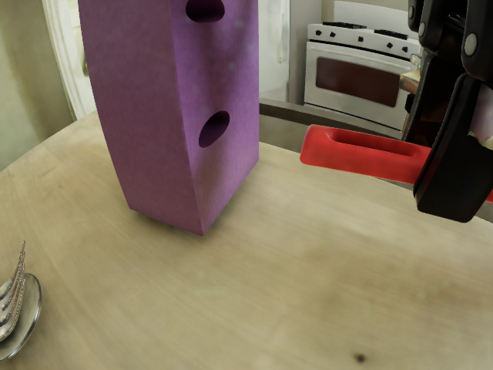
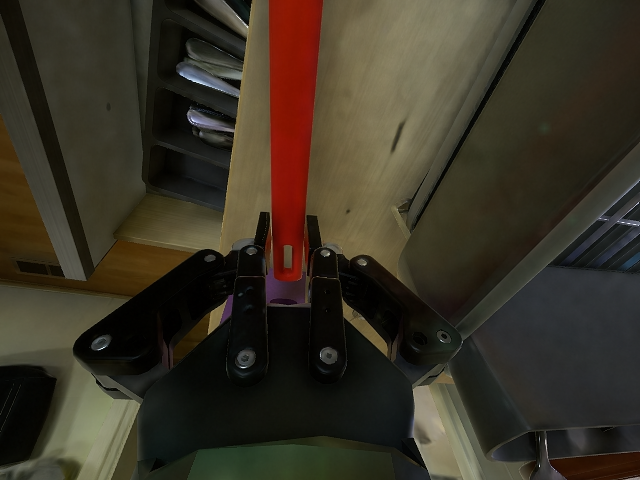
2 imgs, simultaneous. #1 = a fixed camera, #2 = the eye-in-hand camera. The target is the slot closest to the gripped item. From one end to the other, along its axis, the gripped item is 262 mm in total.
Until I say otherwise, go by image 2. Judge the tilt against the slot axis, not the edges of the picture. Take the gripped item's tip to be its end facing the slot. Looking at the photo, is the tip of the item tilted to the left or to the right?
To the right.
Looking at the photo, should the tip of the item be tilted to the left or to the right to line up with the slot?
To the left.
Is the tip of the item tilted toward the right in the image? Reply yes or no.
yes
